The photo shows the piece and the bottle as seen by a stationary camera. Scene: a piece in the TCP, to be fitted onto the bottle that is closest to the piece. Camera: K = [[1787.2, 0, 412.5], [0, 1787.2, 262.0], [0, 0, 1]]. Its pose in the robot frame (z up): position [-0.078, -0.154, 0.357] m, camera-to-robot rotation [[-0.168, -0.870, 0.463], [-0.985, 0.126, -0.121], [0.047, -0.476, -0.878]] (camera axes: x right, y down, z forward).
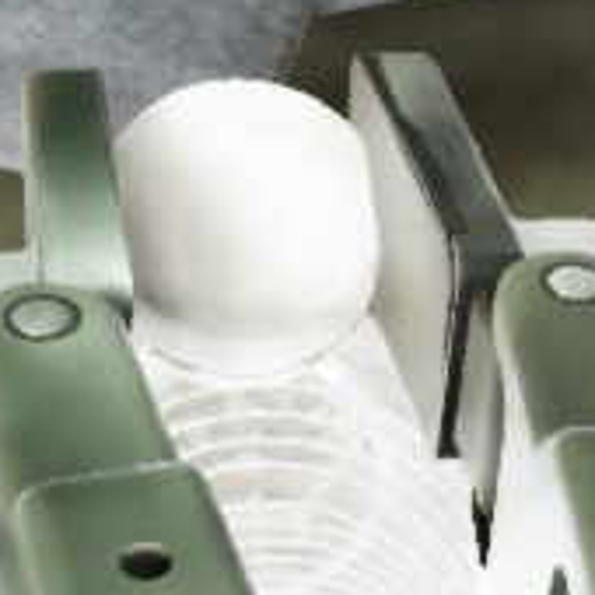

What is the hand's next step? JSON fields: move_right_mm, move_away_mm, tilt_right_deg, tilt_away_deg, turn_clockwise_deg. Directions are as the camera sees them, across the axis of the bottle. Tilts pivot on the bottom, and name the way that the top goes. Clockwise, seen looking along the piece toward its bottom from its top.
{"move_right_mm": -0.3, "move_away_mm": -15.4, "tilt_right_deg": -7, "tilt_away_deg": 4, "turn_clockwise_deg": 0}

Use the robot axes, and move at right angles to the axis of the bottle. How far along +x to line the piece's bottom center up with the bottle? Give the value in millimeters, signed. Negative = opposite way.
-15.4

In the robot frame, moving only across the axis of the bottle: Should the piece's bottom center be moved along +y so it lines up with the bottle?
yes

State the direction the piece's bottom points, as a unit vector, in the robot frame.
[0.07, 0.12, -0.99]

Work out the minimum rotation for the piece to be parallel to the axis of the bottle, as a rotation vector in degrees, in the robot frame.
[-7, 4, 0]

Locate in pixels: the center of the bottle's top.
(246, 418)

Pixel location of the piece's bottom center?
(235, 256)

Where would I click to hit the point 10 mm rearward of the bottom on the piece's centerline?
(244, 210)

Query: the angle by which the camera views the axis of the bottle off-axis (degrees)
24

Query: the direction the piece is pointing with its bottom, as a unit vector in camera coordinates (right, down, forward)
[-0.18, 0.43, 0.89]

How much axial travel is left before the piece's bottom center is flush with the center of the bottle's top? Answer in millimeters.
5.1 mm

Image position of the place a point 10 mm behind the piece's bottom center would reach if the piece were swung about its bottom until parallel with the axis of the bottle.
(230, 205)

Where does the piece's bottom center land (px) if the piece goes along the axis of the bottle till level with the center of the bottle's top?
(237, 280)
